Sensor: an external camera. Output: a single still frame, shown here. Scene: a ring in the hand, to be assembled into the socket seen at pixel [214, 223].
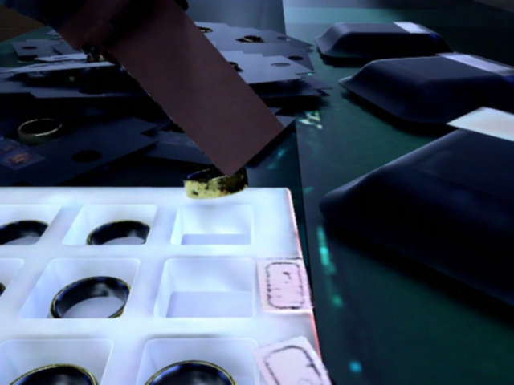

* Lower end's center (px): (217, 191)
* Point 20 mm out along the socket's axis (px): (212, 172)
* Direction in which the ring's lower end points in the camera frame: [0.14, 0.97, 0.21]
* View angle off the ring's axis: 79°
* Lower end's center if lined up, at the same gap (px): (213, 209)
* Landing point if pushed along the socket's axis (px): (217, 205)
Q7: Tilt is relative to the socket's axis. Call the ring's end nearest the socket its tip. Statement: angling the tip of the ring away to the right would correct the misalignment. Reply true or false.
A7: false
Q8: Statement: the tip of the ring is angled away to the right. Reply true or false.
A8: true
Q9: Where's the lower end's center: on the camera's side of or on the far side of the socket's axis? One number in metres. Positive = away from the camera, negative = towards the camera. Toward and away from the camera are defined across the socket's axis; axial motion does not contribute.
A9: 0.0135
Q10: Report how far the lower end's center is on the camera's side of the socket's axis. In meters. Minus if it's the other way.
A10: -0.0135
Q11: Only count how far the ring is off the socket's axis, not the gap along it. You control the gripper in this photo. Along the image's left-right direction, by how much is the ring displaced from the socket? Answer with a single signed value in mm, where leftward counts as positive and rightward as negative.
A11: -1.5 mm
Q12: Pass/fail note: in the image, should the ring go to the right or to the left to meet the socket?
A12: To the left
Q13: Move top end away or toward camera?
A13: toward
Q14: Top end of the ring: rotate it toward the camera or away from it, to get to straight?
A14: Toward
